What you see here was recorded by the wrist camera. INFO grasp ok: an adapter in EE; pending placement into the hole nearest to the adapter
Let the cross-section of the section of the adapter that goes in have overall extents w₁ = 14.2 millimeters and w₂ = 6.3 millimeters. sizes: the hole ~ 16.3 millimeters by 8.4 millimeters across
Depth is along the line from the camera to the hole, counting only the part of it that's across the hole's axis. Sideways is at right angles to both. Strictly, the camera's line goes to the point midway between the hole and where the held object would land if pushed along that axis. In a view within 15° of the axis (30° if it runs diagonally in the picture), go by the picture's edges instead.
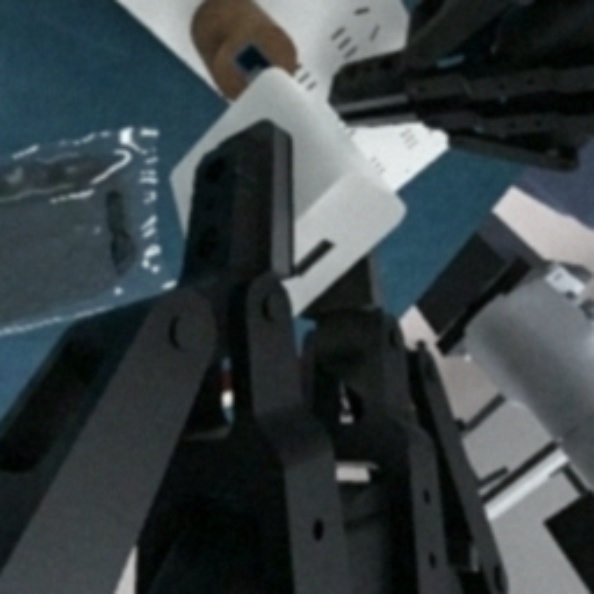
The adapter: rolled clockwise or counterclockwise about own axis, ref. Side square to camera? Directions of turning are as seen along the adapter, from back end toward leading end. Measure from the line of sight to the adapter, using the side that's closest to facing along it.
Counterclockwise
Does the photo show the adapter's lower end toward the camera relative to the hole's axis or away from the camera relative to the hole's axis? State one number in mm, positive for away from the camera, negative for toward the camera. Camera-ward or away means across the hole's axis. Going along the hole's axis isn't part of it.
+2.4
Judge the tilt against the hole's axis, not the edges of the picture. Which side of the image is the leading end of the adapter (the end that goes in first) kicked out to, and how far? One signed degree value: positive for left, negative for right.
-2°
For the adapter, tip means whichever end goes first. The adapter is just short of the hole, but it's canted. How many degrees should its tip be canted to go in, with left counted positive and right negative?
+2°
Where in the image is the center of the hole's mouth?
[257, 68]
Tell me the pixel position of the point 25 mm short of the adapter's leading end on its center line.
[292, 122]
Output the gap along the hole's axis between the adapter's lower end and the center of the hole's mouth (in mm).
6.5
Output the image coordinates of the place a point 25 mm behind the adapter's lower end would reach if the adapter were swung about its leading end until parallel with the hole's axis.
[293, 120]
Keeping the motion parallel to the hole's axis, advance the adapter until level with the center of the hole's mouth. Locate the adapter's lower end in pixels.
[259, 74]
